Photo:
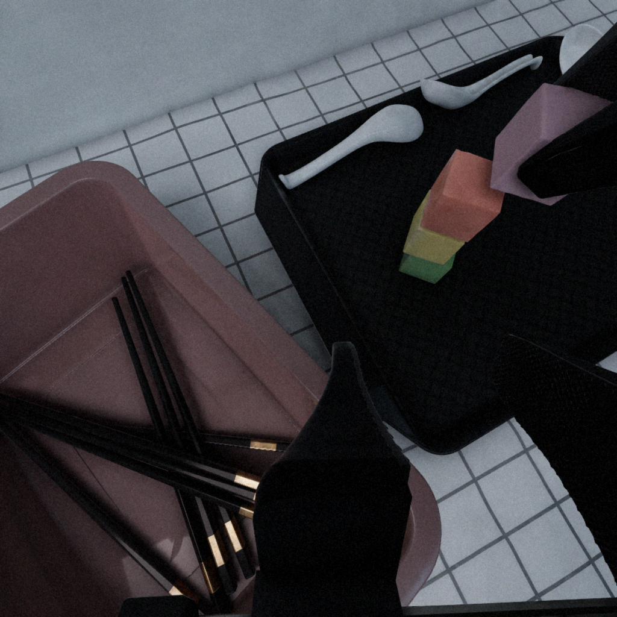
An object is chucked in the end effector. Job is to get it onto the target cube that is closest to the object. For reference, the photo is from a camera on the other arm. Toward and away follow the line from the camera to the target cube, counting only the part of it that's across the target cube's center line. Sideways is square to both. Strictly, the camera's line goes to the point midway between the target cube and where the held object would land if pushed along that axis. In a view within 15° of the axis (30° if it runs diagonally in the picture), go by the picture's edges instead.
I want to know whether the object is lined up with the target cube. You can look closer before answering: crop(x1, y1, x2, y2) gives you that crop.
crop(400, 60, 610, 270)
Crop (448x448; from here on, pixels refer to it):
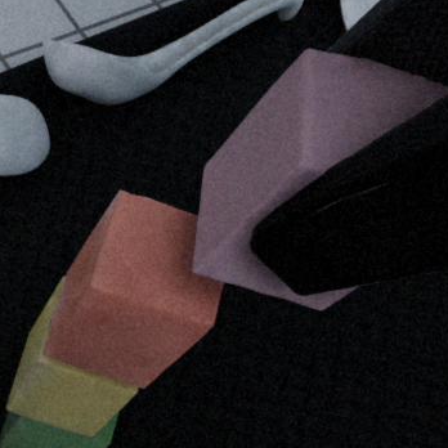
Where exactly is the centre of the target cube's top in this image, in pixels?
(165, 253)
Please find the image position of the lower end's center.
(261, 237)
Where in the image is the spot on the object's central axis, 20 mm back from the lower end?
(328, 175)
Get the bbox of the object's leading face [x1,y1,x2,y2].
[190, 165, 328, 312]
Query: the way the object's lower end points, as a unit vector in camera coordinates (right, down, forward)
[-0.09, 0.27, 0.96]
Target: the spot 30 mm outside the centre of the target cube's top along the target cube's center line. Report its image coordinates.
(236, 166)
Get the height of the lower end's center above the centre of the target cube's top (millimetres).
14.9
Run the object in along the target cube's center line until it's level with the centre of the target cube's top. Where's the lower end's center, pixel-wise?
(223, 275)
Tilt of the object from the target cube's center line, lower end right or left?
Left
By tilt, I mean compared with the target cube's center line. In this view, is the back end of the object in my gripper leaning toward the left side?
No
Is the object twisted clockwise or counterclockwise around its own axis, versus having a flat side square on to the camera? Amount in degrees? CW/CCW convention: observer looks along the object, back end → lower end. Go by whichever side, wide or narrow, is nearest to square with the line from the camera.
32° counterclockwise
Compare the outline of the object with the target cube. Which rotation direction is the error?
Counterclockwise
